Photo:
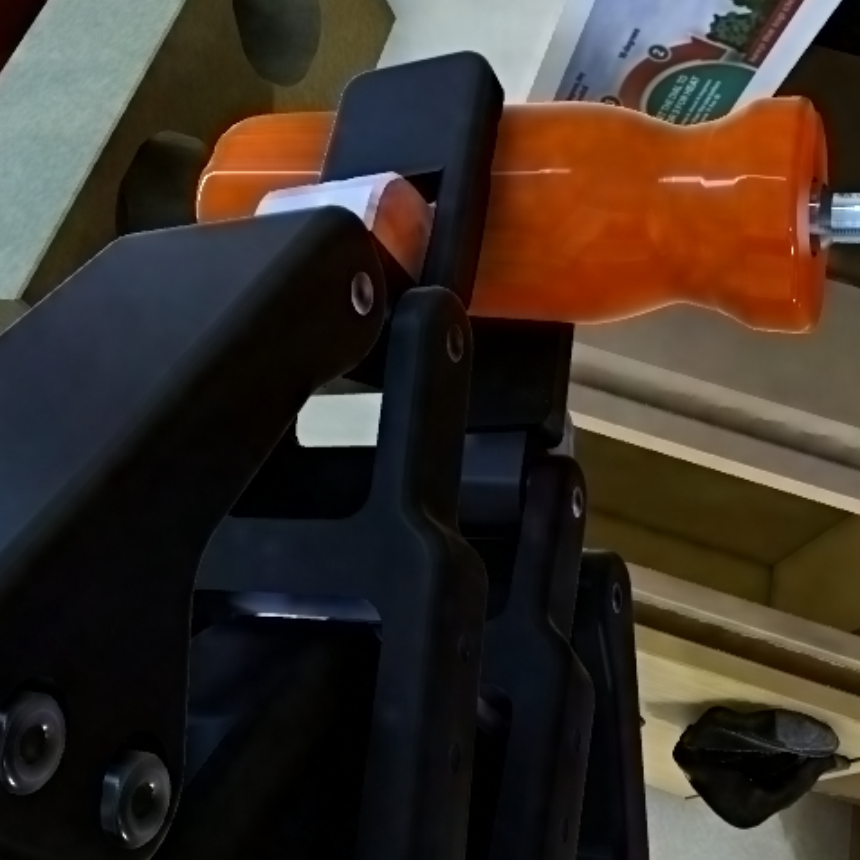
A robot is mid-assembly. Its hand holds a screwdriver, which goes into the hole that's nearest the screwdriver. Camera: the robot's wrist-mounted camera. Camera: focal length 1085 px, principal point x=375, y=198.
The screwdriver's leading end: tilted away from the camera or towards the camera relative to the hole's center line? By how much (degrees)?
away, 0.2°
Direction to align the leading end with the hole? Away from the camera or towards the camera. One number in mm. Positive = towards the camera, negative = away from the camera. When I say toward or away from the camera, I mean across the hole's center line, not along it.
-8.1
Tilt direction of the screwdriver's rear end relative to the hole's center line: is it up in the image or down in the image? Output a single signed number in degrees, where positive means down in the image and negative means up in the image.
0.8
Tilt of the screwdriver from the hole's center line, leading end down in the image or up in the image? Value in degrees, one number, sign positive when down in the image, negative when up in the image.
-0.8
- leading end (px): x=240, y=208
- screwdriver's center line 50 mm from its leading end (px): x=535, y=212
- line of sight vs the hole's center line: 50.1°
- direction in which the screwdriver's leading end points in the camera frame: [-0.87, -0.01, 0.50]
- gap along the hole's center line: 19.7 mm
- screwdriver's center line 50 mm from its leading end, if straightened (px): x=535, y=207
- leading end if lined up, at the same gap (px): x=269, y=219
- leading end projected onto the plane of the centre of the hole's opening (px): x=145, y=208
